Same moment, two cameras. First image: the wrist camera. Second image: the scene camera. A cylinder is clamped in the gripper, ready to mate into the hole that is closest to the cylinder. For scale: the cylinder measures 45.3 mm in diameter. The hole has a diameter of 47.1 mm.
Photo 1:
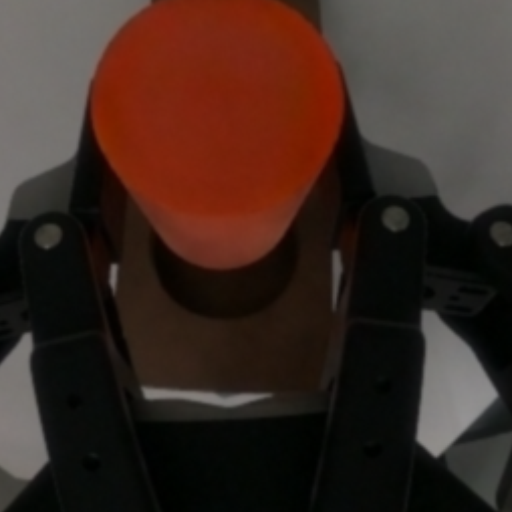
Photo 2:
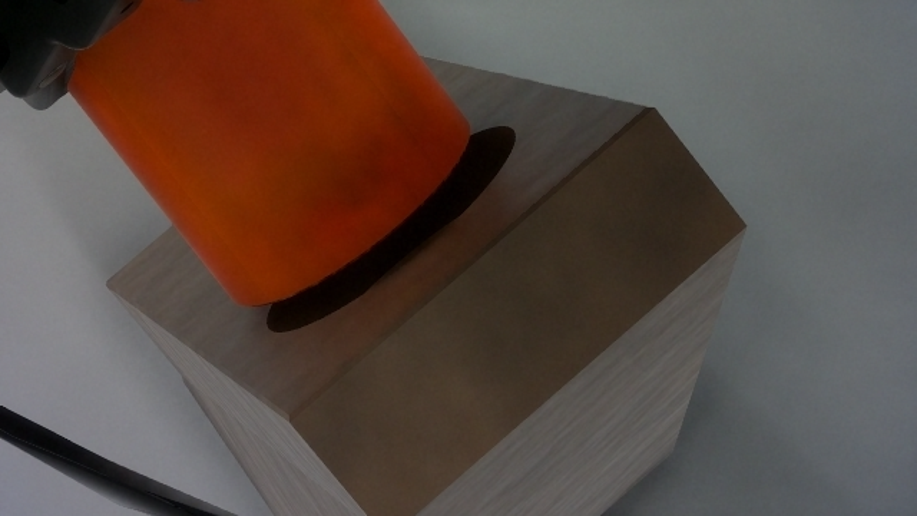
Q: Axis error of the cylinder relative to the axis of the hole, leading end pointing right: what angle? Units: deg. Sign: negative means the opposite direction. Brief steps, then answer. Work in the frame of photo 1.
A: Leading end at [221, 198]
50 mm back along its center line: [219, 146]
If it were straight, that would be at [215, 132]
The difference has a component of 2.7 px right
At about 4.38 px/mm, that's 2.7 / 4.38 = 0.6 mm
Its rear end leans asin(0.6 / 50) = 1° that way, so its leading end points left
Answer: -1

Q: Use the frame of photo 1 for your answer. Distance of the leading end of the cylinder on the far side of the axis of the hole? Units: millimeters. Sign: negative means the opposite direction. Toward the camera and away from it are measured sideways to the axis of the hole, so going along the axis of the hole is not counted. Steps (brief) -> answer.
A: Photo 1: leading end at [221, 198], hole at [224, 244]
Photo 2: leading end at [351, 211], hole at [390, 228]
Let g be the gap along the axis, d the offset away from photo 1's camera, and s the offset to the right in photo 1
s ≈ 0.6 mm
In photo 1 it looks 14.7 mm out along the axis: 0.22 g + 0.98 d - 0.01 s = 14.7
In photo 2 it looks 5.7 mm out along the axis: 0.97 g + 0.22 d + 0.06 s = 5.7
Solving: g = 2.6 mm, d = 14.4 mm
Answer: 14.4

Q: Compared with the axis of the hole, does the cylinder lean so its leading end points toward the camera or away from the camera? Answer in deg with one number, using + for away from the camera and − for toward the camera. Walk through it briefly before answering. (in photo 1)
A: Leading end at [221, 198]
50 mm back along its center line: [219, 146]
If it were straight, that would be at [215, 132]
The difference has a component of 14.1 px toward the camera
At about 3.99 px/mm, that's 14.1 / 3.99 = 3.5 mm
Its rear end leans asin(3.5 / 50) = 4° that way, so its leading end points away from the camera
Answer: 4

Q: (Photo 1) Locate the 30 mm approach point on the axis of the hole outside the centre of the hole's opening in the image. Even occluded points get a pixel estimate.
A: [221, 219]

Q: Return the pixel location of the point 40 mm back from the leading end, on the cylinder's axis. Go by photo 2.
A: [195, 8]

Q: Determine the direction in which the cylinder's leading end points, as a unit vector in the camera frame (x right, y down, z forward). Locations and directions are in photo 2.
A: [0.57, 0.76, 0.31]

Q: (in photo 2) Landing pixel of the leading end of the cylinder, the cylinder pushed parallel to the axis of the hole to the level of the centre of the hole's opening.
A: [361, 224]

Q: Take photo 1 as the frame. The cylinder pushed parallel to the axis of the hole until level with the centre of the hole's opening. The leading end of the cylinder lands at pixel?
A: [221, 200]

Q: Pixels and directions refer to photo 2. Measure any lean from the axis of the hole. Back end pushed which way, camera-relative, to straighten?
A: Away from the camera.

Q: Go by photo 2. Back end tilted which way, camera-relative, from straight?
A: Toward the camera.

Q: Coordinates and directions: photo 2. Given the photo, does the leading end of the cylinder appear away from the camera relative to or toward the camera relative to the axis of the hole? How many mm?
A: Away, 14.2 mm
